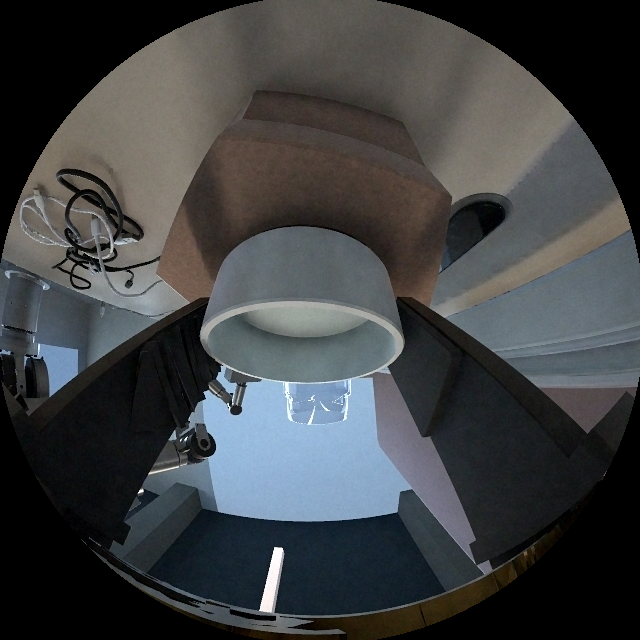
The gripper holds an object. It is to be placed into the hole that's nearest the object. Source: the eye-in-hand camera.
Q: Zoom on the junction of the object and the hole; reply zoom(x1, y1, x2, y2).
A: zoom(120, 0, 500, 380)
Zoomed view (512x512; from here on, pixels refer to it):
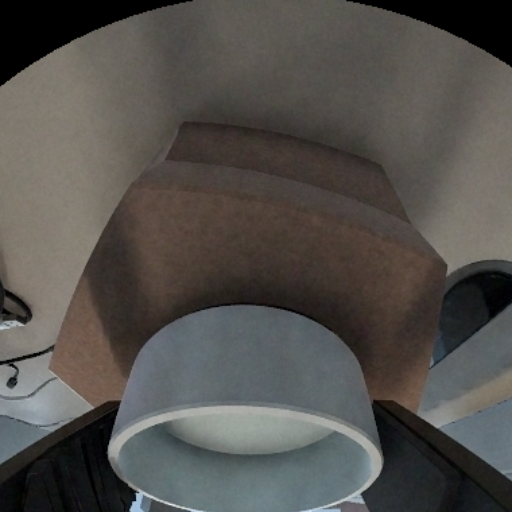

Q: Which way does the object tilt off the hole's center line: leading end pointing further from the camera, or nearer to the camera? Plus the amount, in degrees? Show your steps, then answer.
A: Leading end at (246, 397)
20 mm back along its center line: (244, 458)
If it were straight, that would be at (245, 458)
The difference has a component of 0.6 px nearer to the camera
At about 1.55 px/mm, that's 0.6 / 1.55 = 0.4 mm
Its tail end leans asin(0.4 / 20) = 1° that way, so its leading end points further from the camera
Answer: Further, 1°

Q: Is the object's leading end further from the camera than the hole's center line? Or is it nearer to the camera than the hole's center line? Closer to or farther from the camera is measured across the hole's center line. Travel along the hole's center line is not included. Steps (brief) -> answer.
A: Leading end at (246, 397), hole at (247, 390)
Gap along the axis ≈ 8.1 mm
Pushed straight in, it lands at (247, 376)
Its miss has a component of 14.5 px nearer to the camera
Scale that way ≈ 1.92 px/mm
Offset = 14.5 / 1.92 = 7.6 mm
Answer: Nearer
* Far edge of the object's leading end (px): (246, 449)
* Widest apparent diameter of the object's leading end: 228 px
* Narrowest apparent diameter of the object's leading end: 147 px
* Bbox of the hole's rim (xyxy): [140, 302, 355, 440]
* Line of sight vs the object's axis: 53°
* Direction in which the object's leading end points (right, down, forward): [-0.01, -0.86, 0.51]
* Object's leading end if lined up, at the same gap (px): (247, 410)
